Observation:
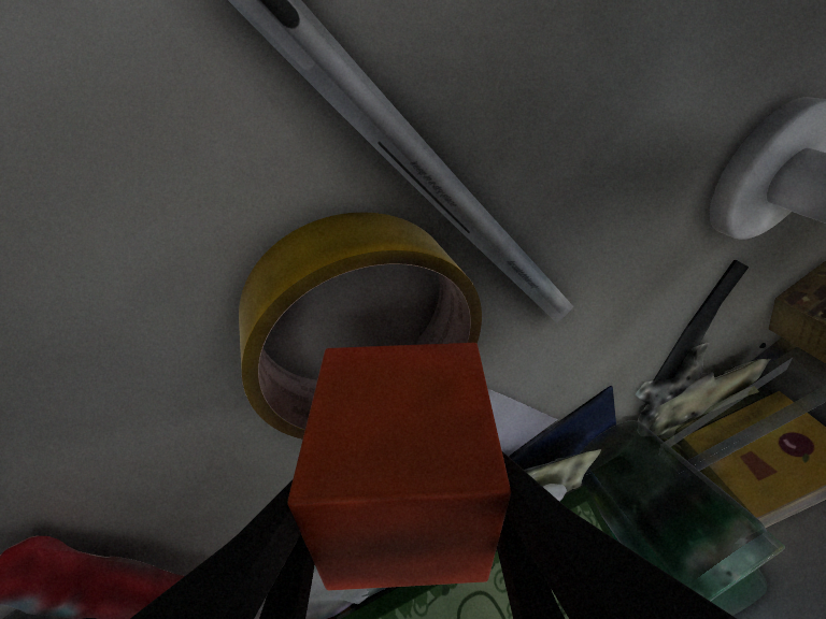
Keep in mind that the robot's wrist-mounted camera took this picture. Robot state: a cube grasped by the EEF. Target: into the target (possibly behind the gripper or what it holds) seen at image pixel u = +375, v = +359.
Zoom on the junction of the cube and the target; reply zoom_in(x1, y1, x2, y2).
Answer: zoom_in(110, 119, 610, 619)
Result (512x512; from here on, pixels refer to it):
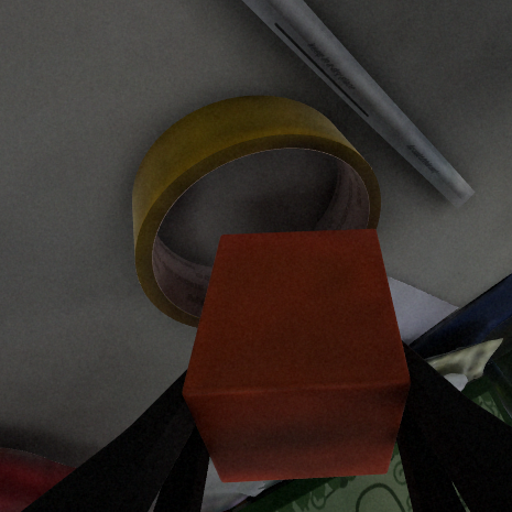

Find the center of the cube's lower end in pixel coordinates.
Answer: [301, 283]

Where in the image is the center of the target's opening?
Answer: [272, 245]

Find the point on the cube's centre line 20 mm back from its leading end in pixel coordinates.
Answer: [302, 335]

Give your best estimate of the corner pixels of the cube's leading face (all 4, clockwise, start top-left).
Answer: [220, 232], [376, 226], [365, 324], [240, 329]

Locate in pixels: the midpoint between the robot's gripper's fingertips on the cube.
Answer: [300, 363]

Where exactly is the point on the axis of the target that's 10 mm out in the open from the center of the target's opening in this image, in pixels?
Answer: [281, 265]

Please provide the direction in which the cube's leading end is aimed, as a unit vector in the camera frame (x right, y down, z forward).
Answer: [-0.04, -0.59, 0.80]

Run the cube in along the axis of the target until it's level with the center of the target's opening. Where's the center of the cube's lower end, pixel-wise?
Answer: [290, 261]

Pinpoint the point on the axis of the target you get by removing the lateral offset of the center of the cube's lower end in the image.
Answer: [282, 268]

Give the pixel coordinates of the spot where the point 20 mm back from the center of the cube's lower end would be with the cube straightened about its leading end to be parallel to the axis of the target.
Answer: [323, 331]

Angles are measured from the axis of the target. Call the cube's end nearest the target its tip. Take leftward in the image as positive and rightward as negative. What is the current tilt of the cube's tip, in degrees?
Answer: -19°

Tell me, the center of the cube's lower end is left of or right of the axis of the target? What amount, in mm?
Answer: 3 mm right

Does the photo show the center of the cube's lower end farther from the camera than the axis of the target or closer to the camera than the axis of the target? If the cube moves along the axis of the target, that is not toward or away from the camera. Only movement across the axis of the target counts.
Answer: farther
